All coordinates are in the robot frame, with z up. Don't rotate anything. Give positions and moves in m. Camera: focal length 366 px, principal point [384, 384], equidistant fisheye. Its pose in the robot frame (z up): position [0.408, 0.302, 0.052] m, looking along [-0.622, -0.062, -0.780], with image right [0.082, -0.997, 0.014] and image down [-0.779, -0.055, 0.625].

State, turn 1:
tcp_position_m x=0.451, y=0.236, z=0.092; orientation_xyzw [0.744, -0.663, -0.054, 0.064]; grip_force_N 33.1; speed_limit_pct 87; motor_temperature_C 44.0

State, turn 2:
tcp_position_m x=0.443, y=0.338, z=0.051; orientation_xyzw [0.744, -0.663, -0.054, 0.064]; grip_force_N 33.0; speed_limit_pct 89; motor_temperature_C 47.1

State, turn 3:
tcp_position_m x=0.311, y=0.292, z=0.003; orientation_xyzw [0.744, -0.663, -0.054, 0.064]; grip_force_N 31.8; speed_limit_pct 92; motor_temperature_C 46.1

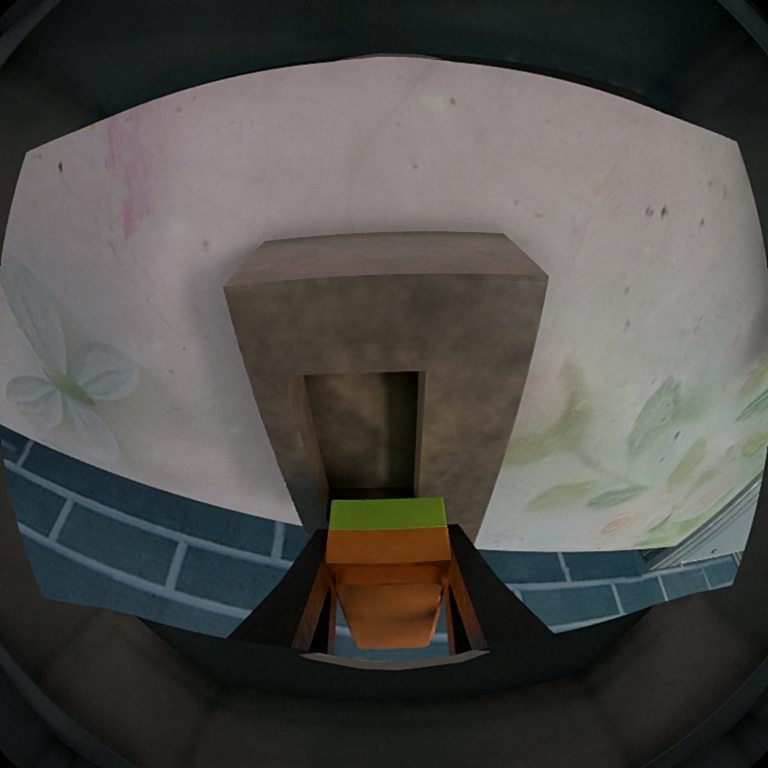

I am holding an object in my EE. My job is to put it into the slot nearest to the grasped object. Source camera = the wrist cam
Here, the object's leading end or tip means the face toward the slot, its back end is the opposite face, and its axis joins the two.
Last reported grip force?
31.8 N
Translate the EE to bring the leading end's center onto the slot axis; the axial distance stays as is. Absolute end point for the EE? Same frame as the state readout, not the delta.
x=0.346, y=0.302, z=0.003
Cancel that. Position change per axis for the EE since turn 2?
x=-0.132, y=-0.046, z=-0.048
